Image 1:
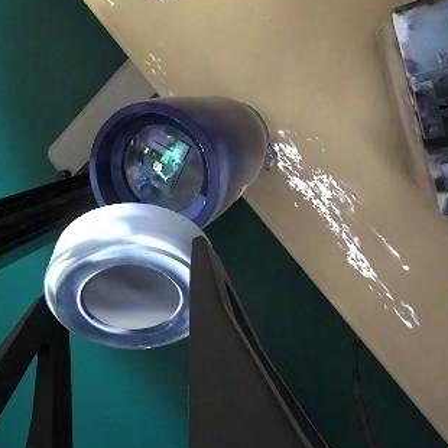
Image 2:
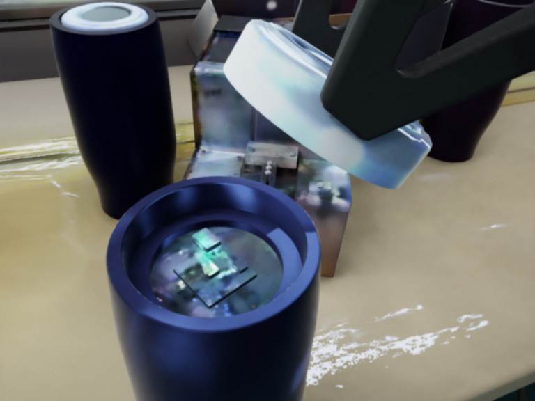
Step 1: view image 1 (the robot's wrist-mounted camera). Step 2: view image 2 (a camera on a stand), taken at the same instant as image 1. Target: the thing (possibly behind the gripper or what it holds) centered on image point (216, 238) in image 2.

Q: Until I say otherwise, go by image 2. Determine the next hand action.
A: Swing the held workpiece's back end 28.8 degrees left and 13.9 degrees closer to the camera, pivoting on its leading end. Shift the held workpiece 28.9 mm left and 6.4 mm closer to the camera. Then guide it straight in.
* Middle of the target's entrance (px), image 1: [148, 174]
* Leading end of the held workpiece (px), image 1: [135, 266]
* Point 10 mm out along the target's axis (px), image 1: [139, 178]
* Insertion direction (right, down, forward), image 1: [0.38, -0.11, 0.92]
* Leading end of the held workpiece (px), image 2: [314, 122]
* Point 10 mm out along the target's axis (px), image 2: [215, 217]
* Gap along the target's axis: 43.3 mm
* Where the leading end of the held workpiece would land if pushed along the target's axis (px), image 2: [299, 229]
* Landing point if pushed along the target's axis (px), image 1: [178, 227]

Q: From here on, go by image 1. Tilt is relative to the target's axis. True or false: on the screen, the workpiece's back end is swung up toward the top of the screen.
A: False
